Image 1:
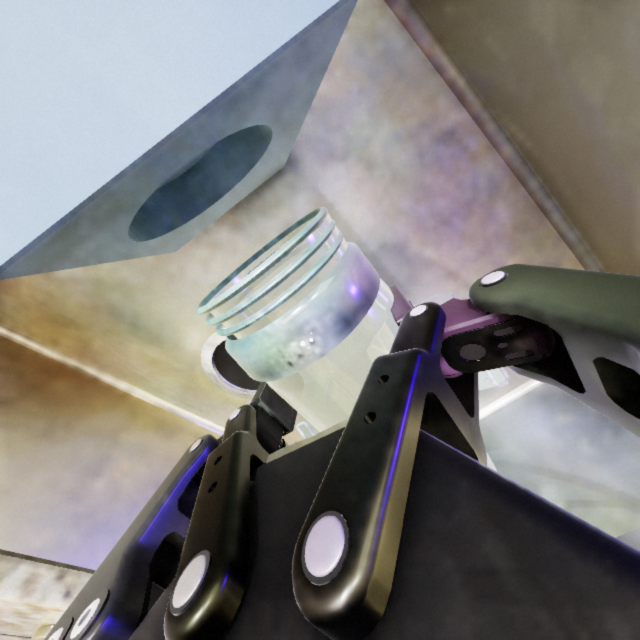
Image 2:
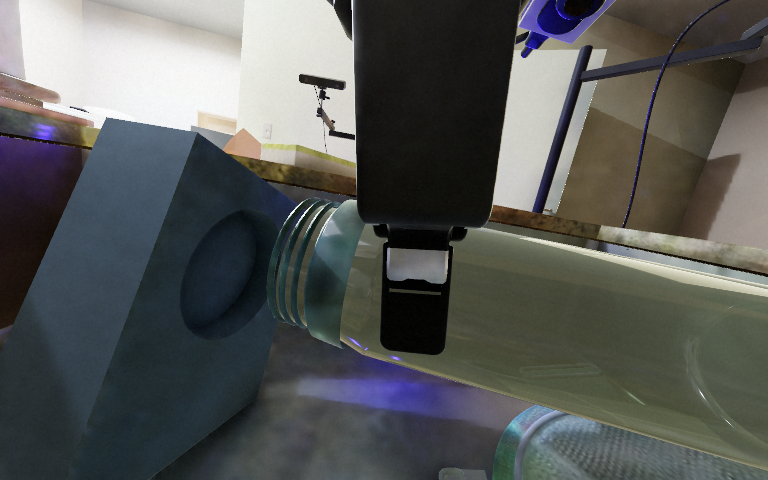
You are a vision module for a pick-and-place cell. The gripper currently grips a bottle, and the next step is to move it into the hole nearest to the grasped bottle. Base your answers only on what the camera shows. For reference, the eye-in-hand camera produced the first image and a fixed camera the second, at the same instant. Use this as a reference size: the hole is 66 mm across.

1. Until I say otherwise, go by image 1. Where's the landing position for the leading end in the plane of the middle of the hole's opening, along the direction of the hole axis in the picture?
(197, 181)

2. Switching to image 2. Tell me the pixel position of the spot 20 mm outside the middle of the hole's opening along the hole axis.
(278, 281)

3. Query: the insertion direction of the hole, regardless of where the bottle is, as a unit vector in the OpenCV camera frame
[-0.97, -0.20, 0.13]

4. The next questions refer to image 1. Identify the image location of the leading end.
(258, 256)

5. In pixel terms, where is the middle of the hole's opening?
(205, 189)

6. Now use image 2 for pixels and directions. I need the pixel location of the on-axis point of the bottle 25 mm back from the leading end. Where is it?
(352, 269)

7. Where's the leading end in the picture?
(304, 258)

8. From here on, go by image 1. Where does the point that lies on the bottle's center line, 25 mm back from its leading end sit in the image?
(297, 303)

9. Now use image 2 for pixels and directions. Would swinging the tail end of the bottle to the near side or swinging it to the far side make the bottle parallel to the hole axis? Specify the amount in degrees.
0°

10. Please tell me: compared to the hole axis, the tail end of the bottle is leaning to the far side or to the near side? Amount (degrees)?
0°

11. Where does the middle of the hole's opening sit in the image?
(243, 272)

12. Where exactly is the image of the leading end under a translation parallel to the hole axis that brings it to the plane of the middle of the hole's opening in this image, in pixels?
(251, 246)

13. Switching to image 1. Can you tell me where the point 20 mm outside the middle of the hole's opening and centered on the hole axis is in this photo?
(241, 233)

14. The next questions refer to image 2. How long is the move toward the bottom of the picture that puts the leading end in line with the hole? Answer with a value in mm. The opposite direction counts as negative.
14.0

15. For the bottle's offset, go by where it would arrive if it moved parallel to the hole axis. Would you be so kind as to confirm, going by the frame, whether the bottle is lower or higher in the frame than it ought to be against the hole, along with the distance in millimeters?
Higher, 14.0 mm
